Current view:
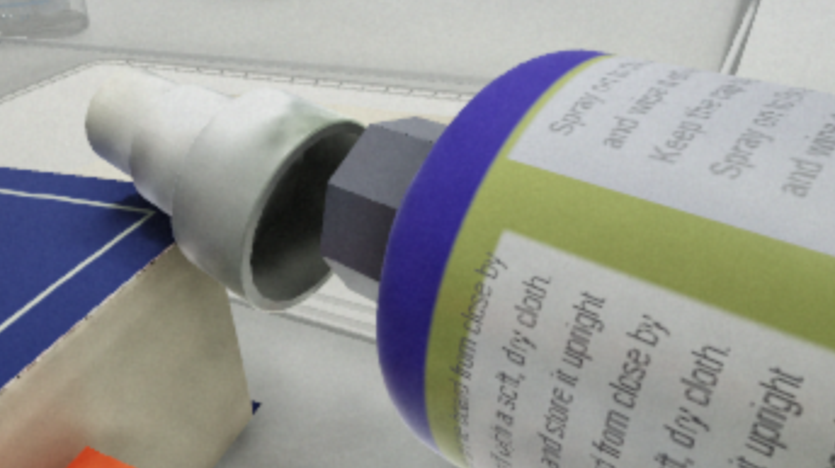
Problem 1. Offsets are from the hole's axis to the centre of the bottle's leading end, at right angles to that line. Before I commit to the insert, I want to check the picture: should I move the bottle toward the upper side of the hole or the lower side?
Move it toward the lower side in the picture.

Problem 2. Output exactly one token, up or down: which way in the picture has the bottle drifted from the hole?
up

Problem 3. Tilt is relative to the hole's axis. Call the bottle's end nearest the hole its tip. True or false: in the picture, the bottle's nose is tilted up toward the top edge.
False

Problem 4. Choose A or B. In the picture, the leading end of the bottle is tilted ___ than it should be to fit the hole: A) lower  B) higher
A

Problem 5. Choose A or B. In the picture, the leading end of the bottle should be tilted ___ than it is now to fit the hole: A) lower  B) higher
B

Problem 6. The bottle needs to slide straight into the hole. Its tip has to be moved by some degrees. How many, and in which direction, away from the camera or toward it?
9 degrees, toward the camera.

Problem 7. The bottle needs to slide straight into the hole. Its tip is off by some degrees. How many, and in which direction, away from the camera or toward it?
9 degrees, away from the camera.

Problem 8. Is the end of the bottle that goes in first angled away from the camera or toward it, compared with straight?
away
